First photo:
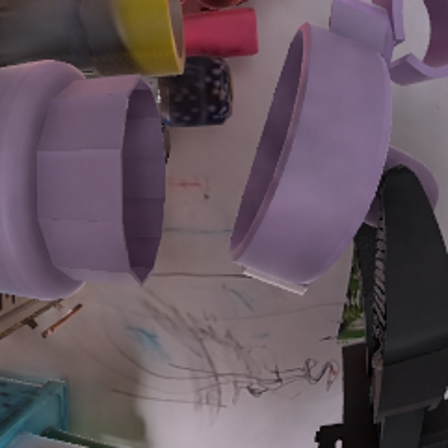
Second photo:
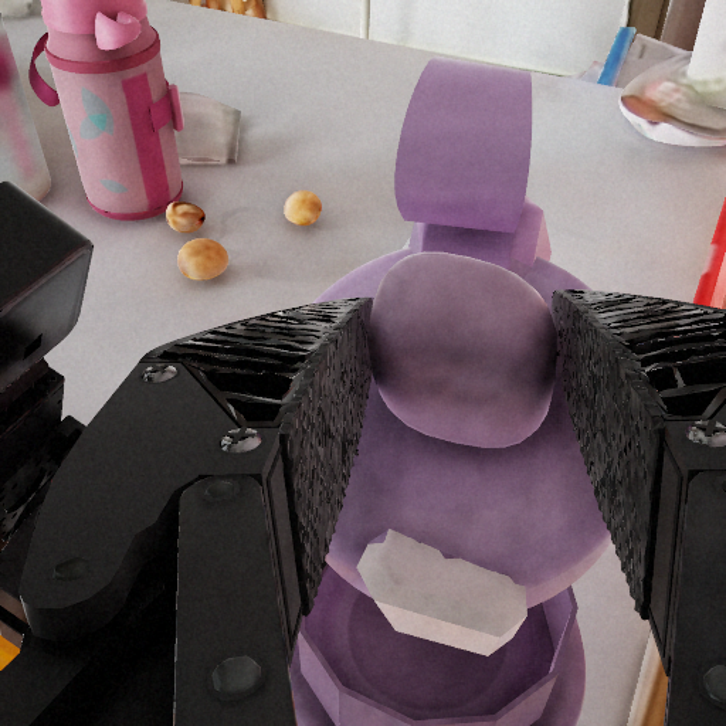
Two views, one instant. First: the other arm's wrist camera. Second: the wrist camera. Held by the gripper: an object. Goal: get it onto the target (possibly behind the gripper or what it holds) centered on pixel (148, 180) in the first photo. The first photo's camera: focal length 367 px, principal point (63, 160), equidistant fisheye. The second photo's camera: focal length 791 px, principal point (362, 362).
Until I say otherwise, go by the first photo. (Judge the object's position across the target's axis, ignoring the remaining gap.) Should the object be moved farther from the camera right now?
Yes

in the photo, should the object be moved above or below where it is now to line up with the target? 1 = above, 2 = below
2

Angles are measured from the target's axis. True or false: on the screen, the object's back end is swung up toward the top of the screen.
False
